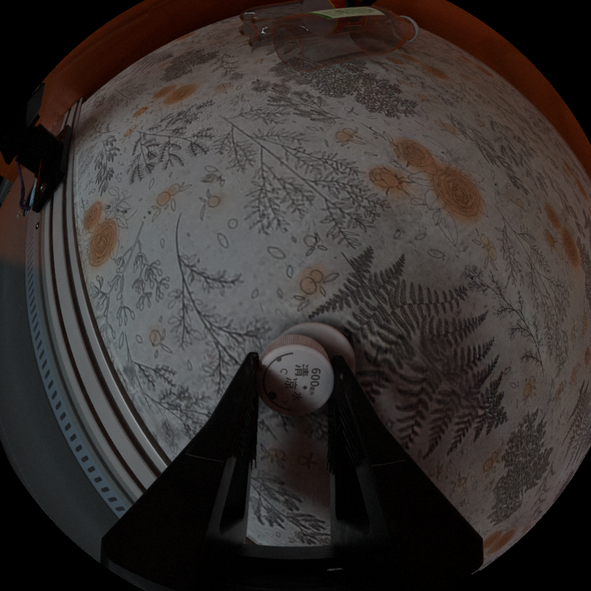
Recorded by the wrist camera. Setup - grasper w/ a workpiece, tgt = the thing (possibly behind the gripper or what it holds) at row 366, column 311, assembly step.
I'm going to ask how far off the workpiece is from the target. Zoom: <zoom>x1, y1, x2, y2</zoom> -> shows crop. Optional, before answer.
<zoom>210, 250, 450, 490</zoom>
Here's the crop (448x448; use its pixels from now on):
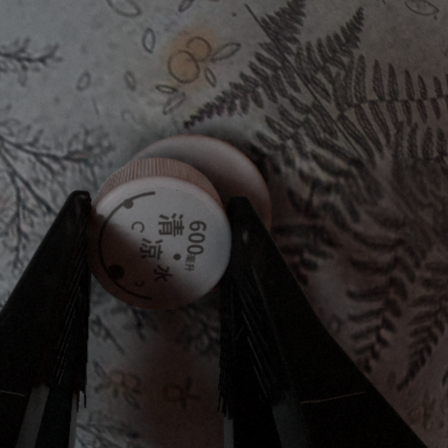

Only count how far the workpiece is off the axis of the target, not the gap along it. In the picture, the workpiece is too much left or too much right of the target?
Too much left

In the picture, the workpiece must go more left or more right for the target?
More right

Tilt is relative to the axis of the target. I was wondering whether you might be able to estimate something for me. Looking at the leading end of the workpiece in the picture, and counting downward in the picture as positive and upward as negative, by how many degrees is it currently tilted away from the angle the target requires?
-10°

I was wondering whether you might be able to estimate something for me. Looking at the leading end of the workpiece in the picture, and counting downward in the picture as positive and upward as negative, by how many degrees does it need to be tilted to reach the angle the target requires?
+10°

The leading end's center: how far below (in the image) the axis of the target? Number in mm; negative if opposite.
0.3

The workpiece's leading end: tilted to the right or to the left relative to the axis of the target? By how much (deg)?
5° left

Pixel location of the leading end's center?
[157, 221]

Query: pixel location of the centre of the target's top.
[189, 217]

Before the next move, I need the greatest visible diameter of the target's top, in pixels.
166

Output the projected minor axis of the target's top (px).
160

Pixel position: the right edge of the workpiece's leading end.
[223, 219]

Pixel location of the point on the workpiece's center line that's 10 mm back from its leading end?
[158, 238]

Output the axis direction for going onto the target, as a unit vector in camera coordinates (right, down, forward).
[0.06, 0.15, 0.99]

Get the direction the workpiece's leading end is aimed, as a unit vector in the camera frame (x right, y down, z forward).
[-0.02, -0.02, 1.00]

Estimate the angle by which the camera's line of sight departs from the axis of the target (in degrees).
9

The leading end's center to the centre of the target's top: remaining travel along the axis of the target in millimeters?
Can't tell exactly when looking along the axis: probably 2 to 13 mm. A side view would help.

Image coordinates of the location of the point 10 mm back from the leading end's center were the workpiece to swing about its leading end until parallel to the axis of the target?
[153, 230]

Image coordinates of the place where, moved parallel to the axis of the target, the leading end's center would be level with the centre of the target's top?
[158, 219]
